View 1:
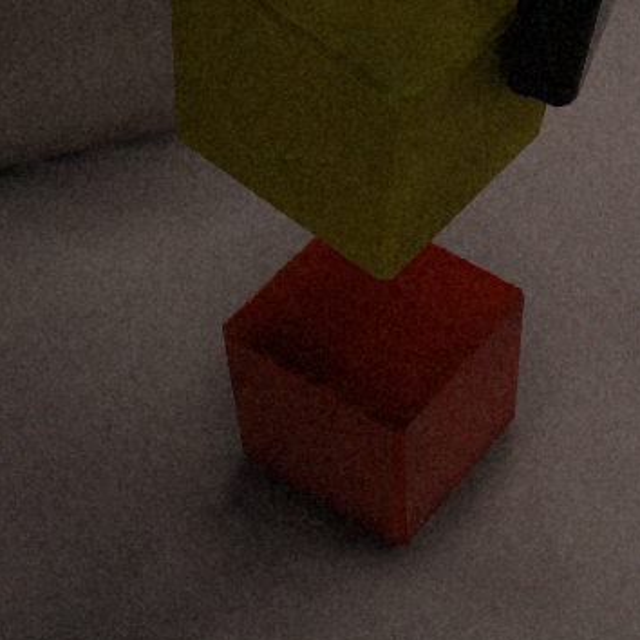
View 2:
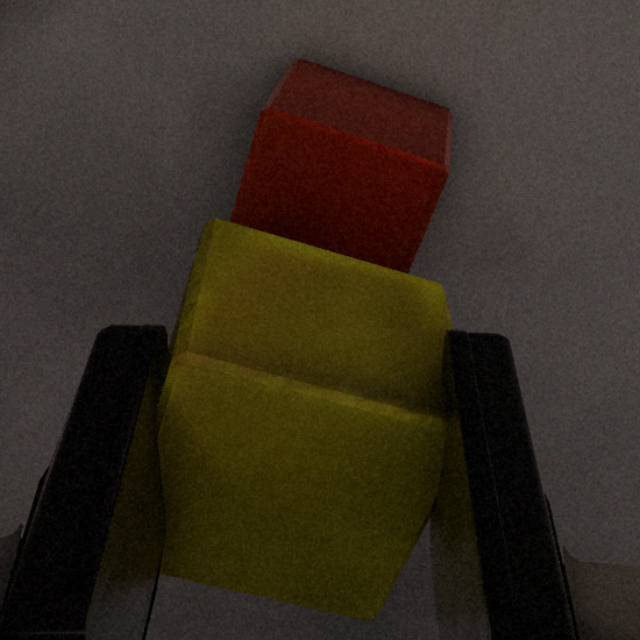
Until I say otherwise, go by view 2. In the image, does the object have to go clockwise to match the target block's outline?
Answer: No.

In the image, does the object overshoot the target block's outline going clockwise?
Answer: Yes.

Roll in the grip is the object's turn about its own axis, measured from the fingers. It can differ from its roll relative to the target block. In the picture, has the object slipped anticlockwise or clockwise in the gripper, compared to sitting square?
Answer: clockwise

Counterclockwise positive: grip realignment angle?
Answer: +16°

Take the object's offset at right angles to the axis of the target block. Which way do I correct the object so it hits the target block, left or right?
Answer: left

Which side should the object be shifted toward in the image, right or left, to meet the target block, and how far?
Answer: Left, 0.7 mm

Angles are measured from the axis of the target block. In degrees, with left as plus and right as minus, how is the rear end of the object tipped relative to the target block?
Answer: -8°

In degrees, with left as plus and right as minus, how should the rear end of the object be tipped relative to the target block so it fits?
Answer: +8°

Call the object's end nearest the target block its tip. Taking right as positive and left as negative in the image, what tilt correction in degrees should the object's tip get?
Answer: 8°

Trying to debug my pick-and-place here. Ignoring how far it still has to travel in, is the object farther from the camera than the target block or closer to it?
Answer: Farther

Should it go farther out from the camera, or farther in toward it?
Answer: Farther in toward the camera, 2.1 mm.
